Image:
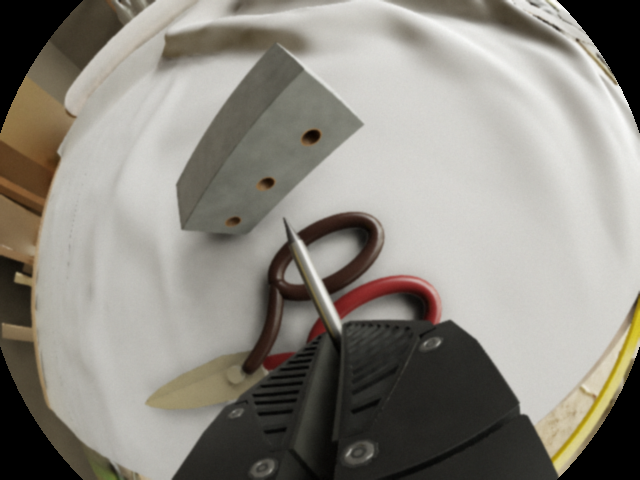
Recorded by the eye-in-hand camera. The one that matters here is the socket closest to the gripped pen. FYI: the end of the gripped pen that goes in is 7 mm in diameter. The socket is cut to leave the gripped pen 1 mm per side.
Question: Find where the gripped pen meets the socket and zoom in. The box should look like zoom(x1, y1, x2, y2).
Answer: zoom(220, 160, 340, 280)
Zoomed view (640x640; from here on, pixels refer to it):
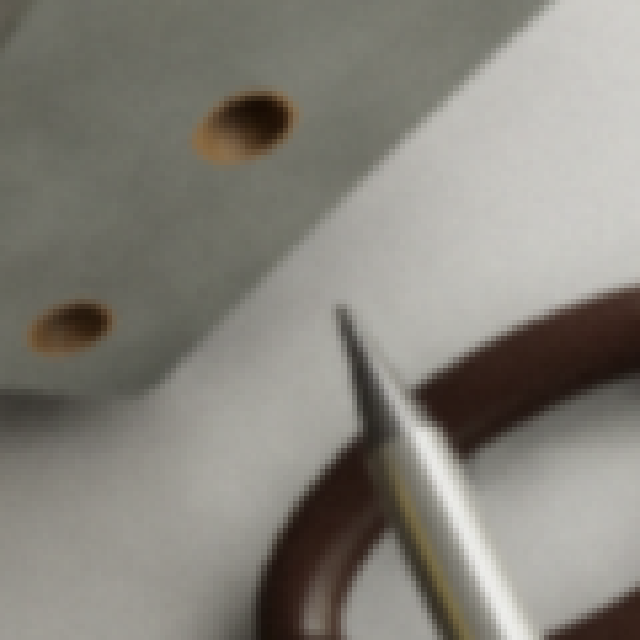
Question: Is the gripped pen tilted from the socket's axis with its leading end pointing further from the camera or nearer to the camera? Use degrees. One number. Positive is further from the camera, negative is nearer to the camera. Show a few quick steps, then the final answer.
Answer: If it were straight, the gripped pen would be seen about 61° from end-on
It's seen about 66° from end-on
Its rear end leans 66 - 61 = 5° further from the camera, so its leading end points nearer to the camera
Answer: -5
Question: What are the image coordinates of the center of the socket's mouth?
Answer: [245, 128]
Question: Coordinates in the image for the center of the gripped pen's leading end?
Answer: [340, 303]
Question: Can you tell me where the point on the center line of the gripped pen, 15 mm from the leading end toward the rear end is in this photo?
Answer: [408, 457]
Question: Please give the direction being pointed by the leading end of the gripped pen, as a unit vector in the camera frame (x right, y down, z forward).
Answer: [-0.42, -0.87, 0.26]
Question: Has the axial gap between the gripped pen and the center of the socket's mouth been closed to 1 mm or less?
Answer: no
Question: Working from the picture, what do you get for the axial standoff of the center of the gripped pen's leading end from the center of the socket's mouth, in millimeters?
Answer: 21.4
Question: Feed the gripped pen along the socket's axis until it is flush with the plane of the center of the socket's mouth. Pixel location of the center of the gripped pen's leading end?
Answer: [264, 120]
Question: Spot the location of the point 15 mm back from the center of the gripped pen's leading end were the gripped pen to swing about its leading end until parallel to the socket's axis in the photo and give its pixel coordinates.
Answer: [405, 454]
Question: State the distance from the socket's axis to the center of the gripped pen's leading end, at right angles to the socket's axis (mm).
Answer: 1.9
